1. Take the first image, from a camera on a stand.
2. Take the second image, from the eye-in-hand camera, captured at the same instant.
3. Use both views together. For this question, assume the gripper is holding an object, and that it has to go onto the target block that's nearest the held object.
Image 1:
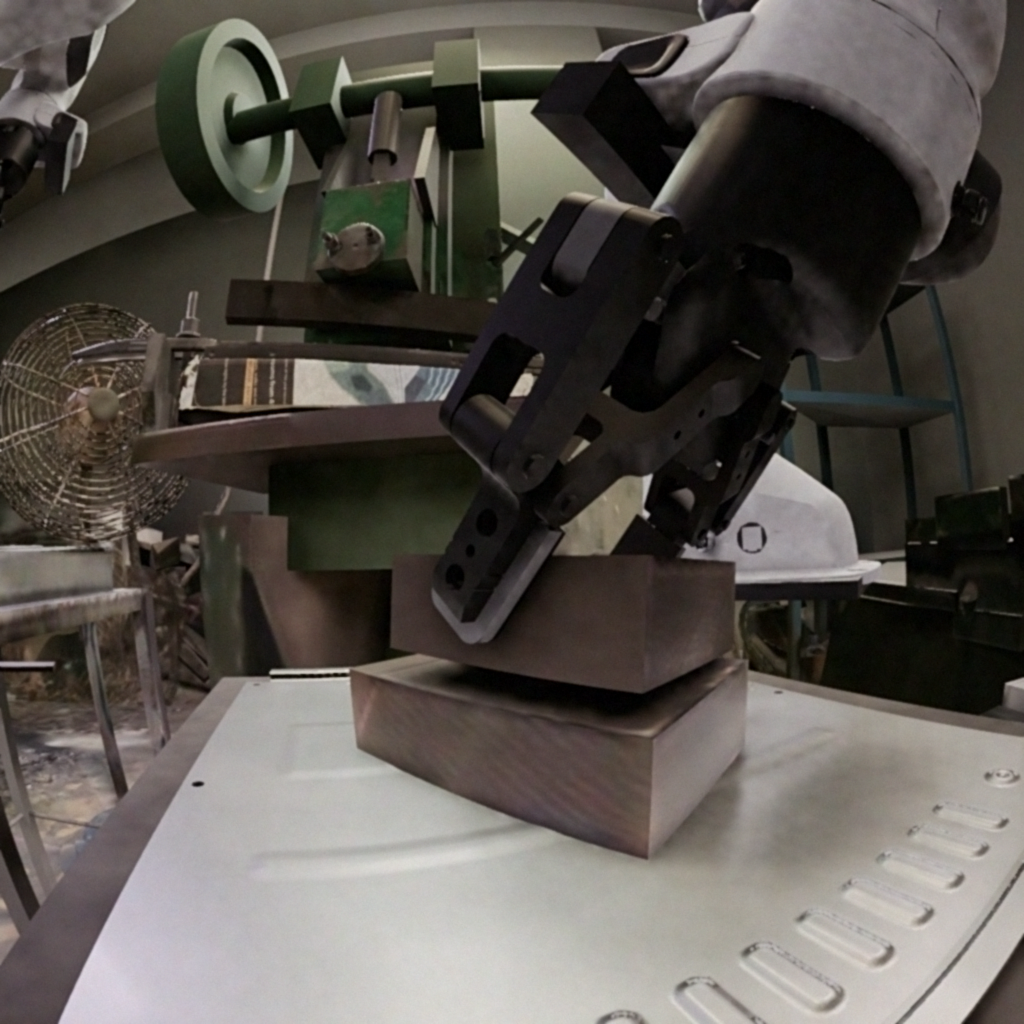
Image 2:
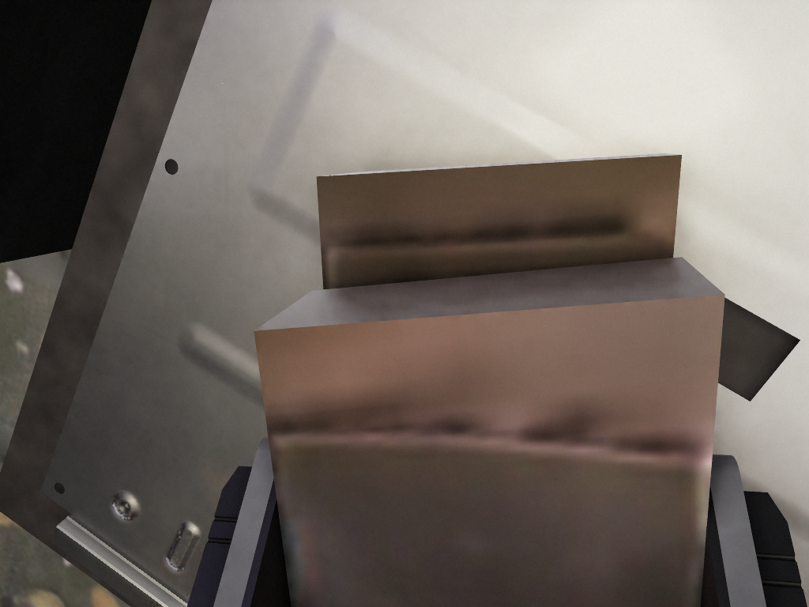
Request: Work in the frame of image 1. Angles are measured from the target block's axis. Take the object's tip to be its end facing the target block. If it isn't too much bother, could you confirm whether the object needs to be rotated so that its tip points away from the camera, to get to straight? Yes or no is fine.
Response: Yes
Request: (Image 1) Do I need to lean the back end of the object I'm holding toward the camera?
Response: Yes.
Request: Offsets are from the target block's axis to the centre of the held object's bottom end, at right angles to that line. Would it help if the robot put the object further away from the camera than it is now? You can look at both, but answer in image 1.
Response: Yes
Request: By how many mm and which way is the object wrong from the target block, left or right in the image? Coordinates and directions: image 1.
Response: 6.8 mm right
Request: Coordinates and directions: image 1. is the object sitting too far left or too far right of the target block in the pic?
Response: too far right
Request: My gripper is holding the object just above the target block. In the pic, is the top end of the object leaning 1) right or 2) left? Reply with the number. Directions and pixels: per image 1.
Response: 1
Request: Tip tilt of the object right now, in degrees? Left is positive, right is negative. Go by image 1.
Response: +4°
